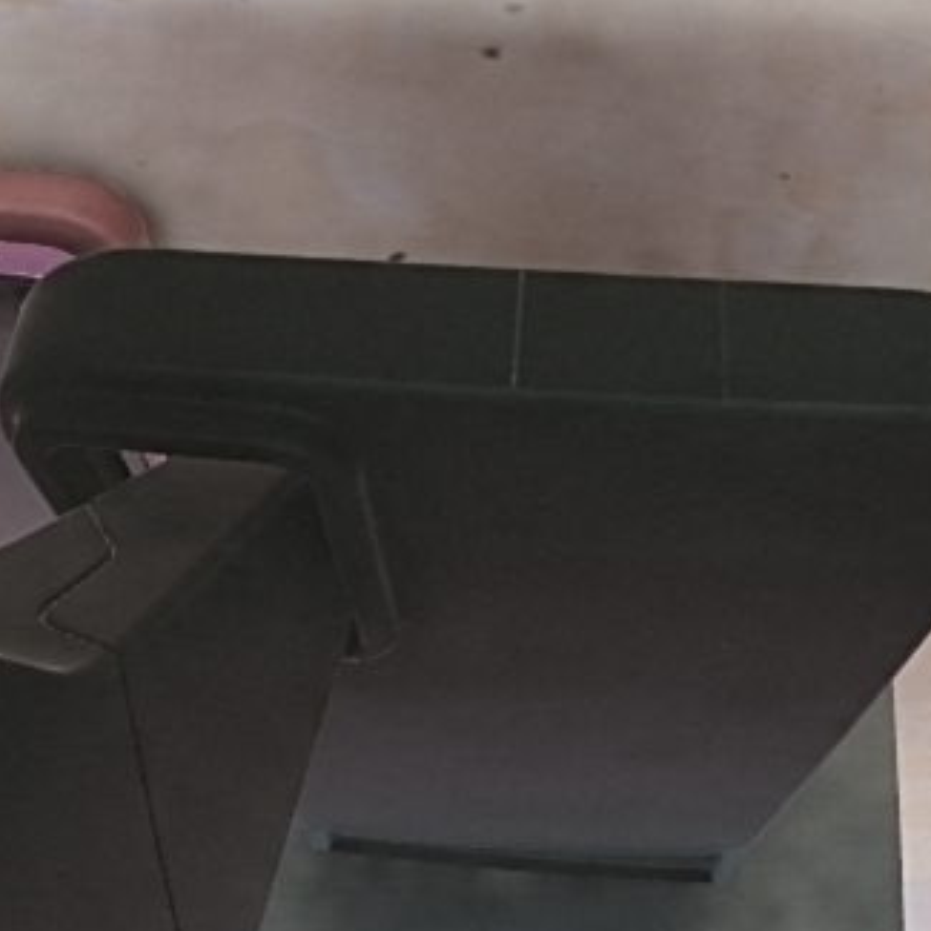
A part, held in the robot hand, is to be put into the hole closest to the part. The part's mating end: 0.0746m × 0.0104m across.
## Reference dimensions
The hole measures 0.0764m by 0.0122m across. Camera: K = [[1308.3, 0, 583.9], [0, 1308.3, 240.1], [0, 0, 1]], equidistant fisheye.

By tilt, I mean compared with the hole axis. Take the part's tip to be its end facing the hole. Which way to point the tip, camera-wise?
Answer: Toward the camera.
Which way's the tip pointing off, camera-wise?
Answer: Away from the camera.
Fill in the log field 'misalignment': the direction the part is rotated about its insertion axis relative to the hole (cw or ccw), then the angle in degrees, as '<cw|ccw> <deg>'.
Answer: ccw 1.8
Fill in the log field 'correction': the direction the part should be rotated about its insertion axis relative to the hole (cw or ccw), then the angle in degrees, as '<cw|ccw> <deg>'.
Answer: cw 1.8
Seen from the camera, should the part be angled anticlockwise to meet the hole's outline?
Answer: No
